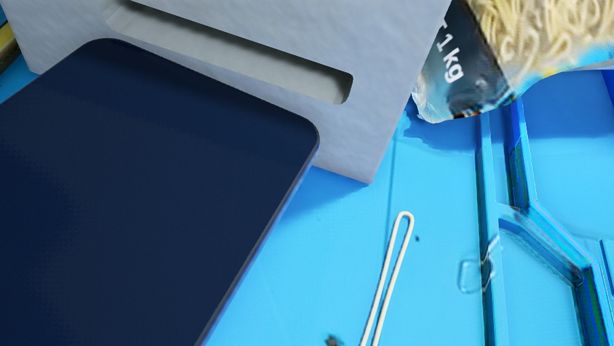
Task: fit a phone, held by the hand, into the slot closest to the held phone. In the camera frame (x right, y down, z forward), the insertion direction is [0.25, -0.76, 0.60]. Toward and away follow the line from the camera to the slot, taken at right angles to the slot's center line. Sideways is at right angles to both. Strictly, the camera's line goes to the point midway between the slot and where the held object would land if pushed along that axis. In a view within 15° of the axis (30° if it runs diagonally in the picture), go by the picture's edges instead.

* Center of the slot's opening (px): [225, 50]
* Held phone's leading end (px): [213, 87]
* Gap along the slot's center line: 0.0101 m
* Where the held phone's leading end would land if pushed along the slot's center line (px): [226, 67]
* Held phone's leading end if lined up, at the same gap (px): [211, 71]

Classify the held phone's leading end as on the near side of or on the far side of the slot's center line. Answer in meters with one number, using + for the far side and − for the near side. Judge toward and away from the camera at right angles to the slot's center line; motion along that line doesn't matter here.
+0.0053

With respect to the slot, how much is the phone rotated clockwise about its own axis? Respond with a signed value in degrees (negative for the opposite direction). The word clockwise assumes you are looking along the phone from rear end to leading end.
-0.5

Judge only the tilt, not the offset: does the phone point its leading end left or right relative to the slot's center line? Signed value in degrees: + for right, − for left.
+6.9
